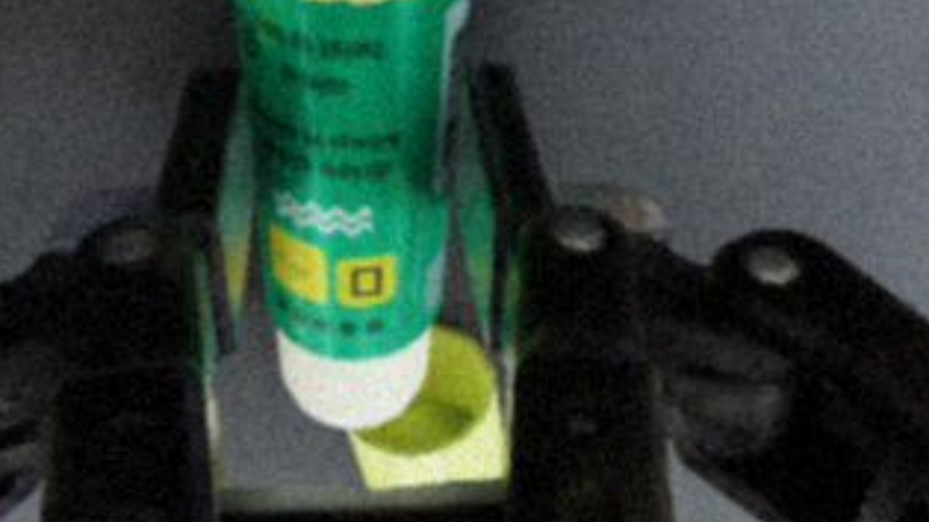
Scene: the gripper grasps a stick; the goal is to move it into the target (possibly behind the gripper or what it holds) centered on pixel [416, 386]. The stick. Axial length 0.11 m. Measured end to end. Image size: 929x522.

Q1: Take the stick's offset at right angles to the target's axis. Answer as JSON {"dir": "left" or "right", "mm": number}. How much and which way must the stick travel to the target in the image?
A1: {"dir": "right", "mm": 10.7}
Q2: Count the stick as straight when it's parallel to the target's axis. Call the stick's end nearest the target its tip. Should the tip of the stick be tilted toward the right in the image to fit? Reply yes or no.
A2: yes
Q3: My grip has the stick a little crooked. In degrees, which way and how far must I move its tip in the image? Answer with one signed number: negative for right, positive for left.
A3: -10°
